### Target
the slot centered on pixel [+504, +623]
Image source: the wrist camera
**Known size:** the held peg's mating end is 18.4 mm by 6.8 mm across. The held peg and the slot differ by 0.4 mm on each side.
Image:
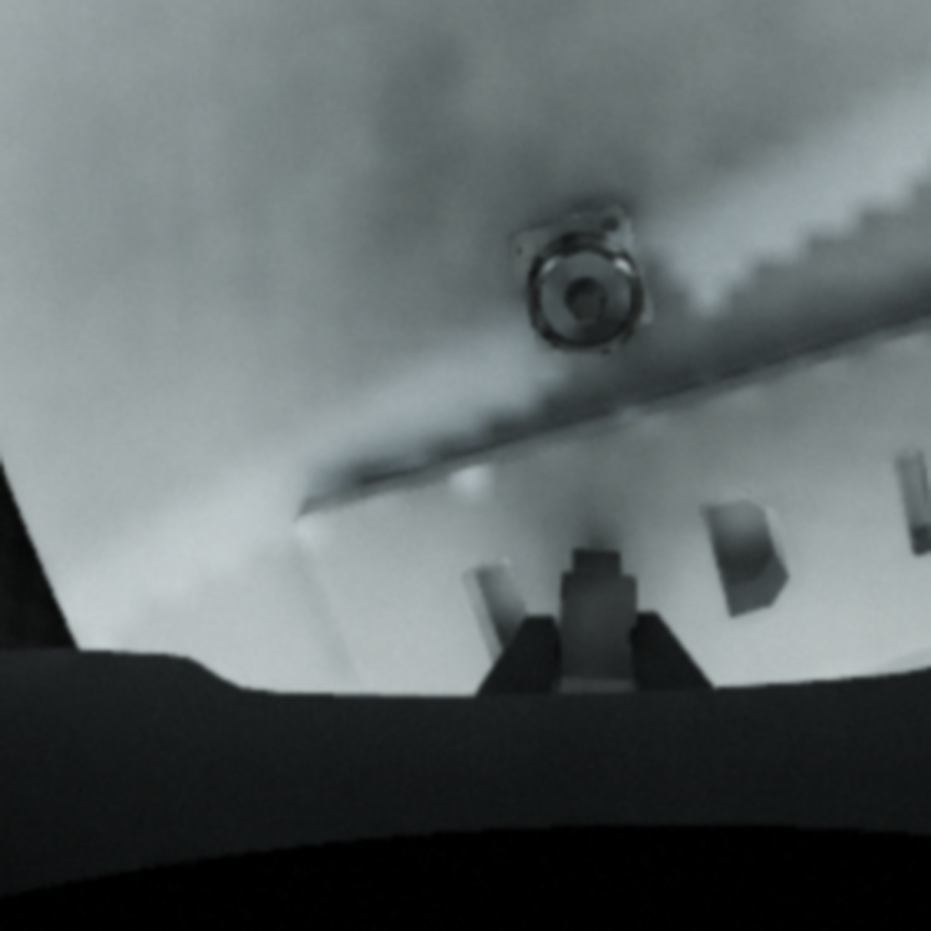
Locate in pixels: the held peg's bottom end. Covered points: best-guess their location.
(590, 605)
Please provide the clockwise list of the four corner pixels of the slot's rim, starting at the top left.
(459, 571), (508, 558), (547, 672), (499, 684)
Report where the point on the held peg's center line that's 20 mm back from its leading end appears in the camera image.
(594, 684)
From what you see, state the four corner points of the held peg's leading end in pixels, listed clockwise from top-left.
(572, 548), (620, 551), (607, 658), (562, 655)
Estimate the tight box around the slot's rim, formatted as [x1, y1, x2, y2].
[459, 558, 547, 684]
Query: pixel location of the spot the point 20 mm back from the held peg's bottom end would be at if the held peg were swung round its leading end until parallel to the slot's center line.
(595, 668)
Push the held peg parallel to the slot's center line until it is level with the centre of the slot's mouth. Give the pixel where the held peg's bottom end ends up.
(590, 601)
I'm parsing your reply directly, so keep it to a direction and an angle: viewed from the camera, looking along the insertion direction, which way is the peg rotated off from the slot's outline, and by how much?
clockwise 21°
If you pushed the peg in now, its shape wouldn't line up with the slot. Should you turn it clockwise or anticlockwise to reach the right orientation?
Turn it anticlockwise.
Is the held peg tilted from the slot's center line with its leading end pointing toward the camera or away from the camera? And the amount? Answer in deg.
toward, 7 degrees
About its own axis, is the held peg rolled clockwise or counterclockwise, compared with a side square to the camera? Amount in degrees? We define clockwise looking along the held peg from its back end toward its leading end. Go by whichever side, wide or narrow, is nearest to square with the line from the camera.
clockwise, 7 degrees
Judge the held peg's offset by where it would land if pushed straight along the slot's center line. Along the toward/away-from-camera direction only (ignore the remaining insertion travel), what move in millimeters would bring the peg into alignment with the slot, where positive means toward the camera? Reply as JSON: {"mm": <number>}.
{"mm": -4}
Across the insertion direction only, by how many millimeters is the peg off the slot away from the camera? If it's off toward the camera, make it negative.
-4 mm
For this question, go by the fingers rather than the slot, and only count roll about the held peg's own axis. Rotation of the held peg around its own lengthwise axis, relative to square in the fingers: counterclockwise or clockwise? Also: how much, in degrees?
clockwise, 6 degrees
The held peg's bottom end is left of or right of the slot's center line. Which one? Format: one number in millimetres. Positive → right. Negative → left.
13
